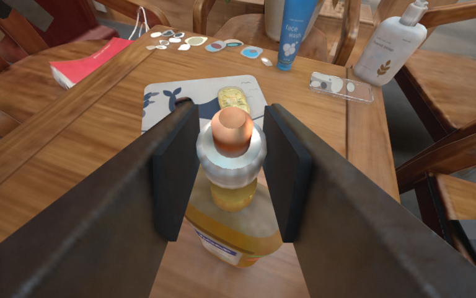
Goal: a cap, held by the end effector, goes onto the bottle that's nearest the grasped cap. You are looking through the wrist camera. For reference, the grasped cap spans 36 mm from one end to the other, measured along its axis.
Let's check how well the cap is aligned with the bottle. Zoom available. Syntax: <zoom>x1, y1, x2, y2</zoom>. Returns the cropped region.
<zoom>170, 60, 340, 230</zoom>
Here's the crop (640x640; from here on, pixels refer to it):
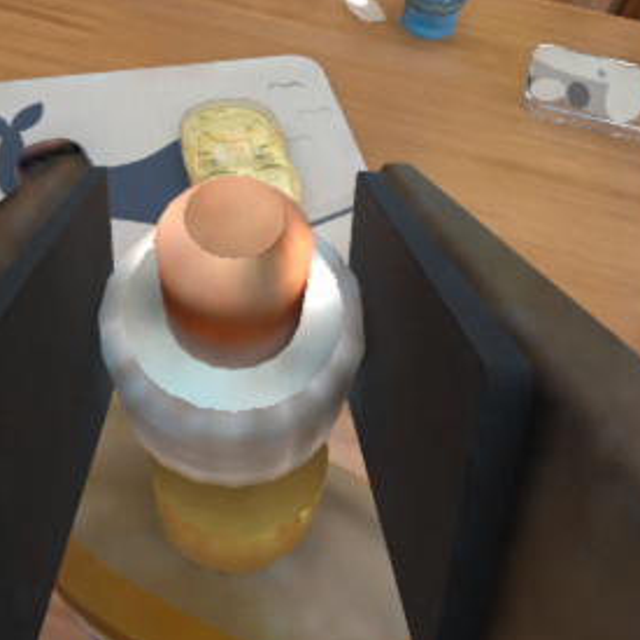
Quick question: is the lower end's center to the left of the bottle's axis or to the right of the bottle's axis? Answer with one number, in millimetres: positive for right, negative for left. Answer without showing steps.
-1.4
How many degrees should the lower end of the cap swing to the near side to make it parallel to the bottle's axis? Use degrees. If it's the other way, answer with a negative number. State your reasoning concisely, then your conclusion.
Lower end at x=233, y=374
30 mm back along its center line: x=233, y=253
If it were straight, that would be at x=239, y=221
The difference has a component of 30.2 px to the near side
At about 7.43 px/mm, that's 30.2 / 7.43 = 4.1 mm
Its back end leans asin(4.1 / 30) = 8° that way, so its lower end points to the far side
Answer: +8
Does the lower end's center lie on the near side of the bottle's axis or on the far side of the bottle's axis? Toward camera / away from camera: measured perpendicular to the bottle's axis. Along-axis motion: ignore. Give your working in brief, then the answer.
Lower end at x=233, y=374, bottle at x=239, y=449
Gap along the axis ≈ 7.1 mm
Pushed straight on, it lands at x=232, y=400
Its miss has a component of 48.0 px to the far side
Scale that way ≈ 6.32 px/mm
Offset = 48.0 / 6.32 = 7.6 mm
Answer: far side
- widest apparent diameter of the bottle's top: 180 px
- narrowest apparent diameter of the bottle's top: 165 px
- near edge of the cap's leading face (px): x=227, y=487
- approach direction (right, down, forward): [-0.05, 0.57, 0.82]
